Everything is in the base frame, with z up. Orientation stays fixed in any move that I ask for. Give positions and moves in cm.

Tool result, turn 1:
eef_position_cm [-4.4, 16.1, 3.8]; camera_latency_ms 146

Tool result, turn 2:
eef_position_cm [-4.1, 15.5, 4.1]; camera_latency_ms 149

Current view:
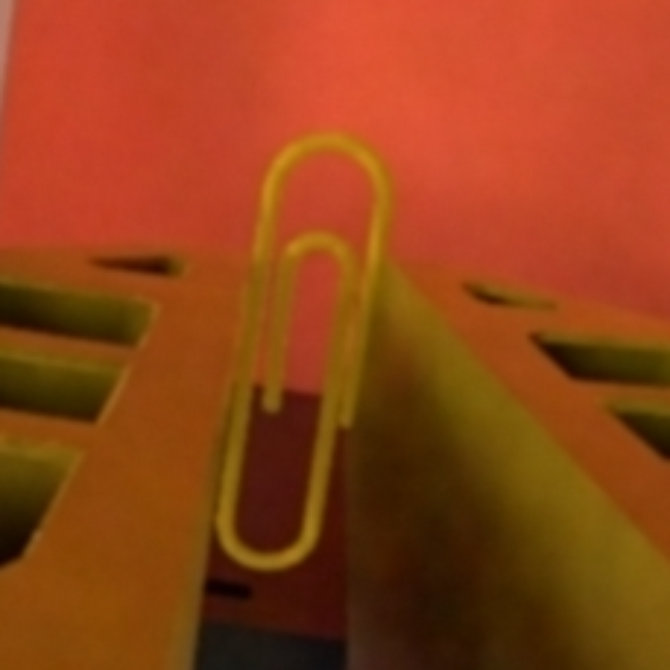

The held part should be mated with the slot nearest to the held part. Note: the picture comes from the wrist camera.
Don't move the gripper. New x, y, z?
[-4.1, 15.5, 4.1]
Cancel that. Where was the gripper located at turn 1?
[-4.4, 16.1, 3.8]
